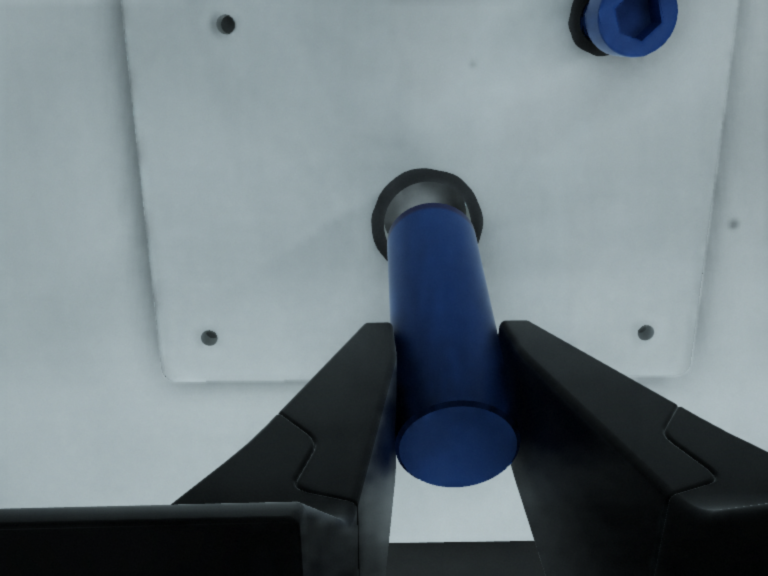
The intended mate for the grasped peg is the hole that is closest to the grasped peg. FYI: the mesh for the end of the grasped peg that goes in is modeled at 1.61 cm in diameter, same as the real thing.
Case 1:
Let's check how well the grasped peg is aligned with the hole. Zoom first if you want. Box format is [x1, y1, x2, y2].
[310, 110, 700, 500]
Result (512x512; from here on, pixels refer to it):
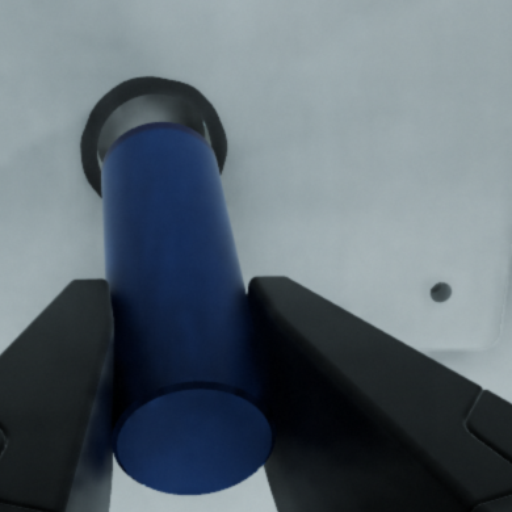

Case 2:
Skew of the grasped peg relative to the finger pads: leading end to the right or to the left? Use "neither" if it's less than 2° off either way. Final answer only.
neither

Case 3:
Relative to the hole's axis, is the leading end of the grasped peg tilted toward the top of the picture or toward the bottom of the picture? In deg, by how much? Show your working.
Leading end at (159, 170)
50 mm back along its center line: (194, 443)
If it were straight, that would be at (199, 311)
The difference has a component of 142.1 px toward the bottom of the picture
At about 9.65 px/mm, that's 142.1 / 9.65 = 14.7 mm
Its rear end leans asin(14.7 / 50) = 17° that way, so its leading end points toward the top of the picture
Final answer: 17° up
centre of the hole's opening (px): (154, 150)
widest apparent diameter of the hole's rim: 115 px
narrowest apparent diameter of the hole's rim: 110 px
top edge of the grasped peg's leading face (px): (161, 119)
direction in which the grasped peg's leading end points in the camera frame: [-0.02, -0.58, 0.81]

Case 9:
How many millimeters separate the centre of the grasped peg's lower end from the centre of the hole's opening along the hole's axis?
Hard to tell from nearly end-on: probably 1 to 17 mm. A look from the side would help.
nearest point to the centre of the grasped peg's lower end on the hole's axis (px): (160, 171)
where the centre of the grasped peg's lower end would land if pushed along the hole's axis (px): (153, 150)
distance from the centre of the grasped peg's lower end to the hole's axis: 0.2 mm
